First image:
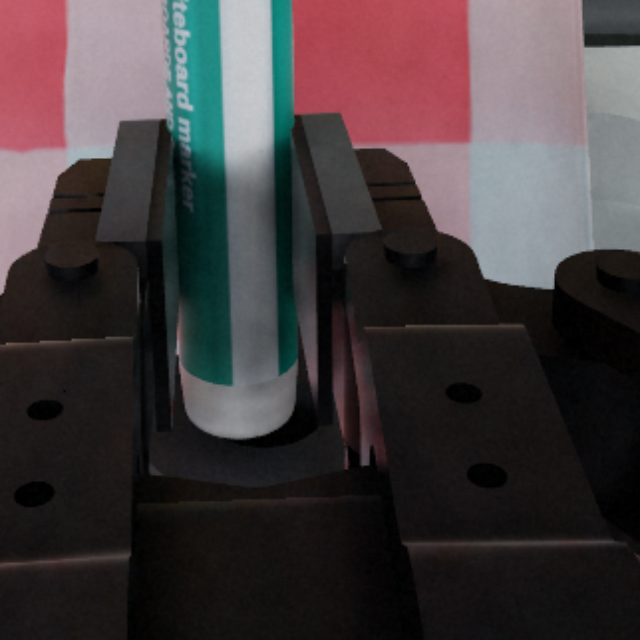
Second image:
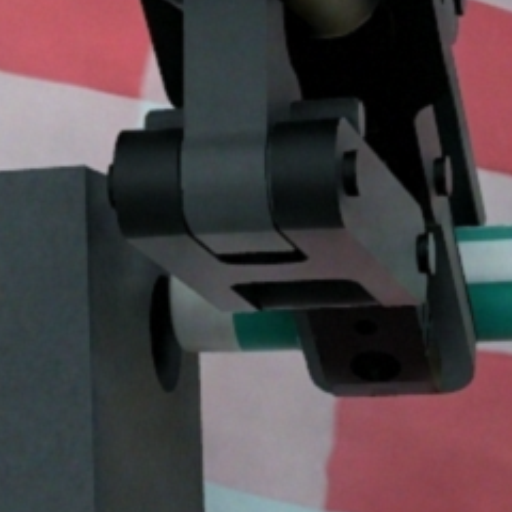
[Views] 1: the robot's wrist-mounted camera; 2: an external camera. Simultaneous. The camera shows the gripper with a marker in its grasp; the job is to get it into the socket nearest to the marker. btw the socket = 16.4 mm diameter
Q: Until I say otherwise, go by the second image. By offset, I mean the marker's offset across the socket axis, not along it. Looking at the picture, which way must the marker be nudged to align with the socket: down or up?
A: Down

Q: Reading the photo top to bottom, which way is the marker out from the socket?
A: Toward the top

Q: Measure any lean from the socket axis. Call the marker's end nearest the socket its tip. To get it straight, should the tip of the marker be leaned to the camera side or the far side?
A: Lean it 2° to the far side.
